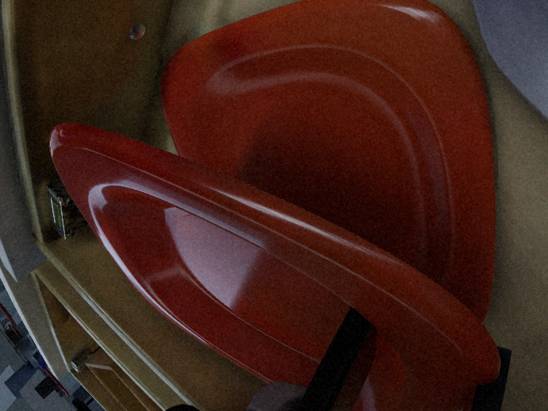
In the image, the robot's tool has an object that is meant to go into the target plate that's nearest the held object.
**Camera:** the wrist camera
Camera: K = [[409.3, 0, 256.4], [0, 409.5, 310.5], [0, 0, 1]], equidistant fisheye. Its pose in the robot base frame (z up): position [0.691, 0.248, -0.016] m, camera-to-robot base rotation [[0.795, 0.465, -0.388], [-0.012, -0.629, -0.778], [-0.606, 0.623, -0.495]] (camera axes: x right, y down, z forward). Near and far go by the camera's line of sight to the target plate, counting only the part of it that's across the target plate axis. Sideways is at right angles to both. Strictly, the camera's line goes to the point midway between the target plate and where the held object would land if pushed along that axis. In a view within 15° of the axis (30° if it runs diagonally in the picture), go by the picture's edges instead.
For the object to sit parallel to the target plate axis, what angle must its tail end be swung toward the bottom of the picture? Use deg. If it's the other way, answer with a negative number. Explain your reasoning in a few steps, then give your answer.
Leading end at [264, 292]
10 mm back along its center line: [249, 314]
If it were straight, that would be at [247, 309]
The difference has a component of 5.1 px toward the bottom of the picture
At about 2.78 px/mm, that's 5.1 / 2.78 = 1.8 mm
Its tail end leans asin(1.8 / 10) = 10° that way, so its leading end points toward the top of the picture
=> -10

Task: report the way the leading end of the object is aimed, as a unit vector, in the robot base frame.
[-0.06, 0.25, -0.97]

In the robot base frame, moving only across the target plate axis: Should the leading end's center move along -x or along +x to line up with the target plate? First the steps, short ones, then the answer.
Move toward the bottom of the picture ≈ -16.9 mm, along [0.85, -0.52, 0.00]
Move to the far side ≈ -3.5 mm, along [-0.52, -0.85, 0.00]
x: -16.9 × 0.85 + -3.5 × -0.52 = -12.5 mm
=> -x

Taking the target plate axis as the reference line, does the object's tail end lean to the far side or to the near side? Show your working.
Leading end at [264, 292]
10 mm back along its center line: [249, 314]
If it were straight, that would be at [247, 309]
The difference has a component of 2.5 px to the far side
At about 1.35 px/mm, that's 2.5 / 1.35 = 1.9 mm
Its tail end leans asin(1.9 / 10) = 11° that way, so its leading end points to the near side
=> Far side

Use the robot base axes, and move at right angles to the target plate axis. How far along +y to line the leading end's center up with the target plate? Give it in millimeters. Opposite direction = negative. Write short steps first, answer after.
Move toward the bottom of the picture ≈ -16.9 mm, along [0.85, -0.52, 0.00]
Move to the far side ≈ -3.5 mm, along [-0.52, -0.85, 0.00]
y: -16.9 × -0.52 + -3.5 × -0.85 = 11.8 mm
=> 11.8

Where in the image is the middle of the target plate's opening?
[306, 195]

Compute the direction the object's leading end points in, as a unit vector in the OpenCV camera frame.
[0.54, -0.79, 0.31]

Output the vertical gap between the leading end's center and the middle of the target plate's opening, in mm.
47.4 mm

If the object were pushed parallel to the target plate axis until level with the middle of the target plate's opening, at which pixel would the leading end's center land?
[328, 227]

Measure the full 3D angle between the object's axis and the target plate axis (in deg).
15 deg
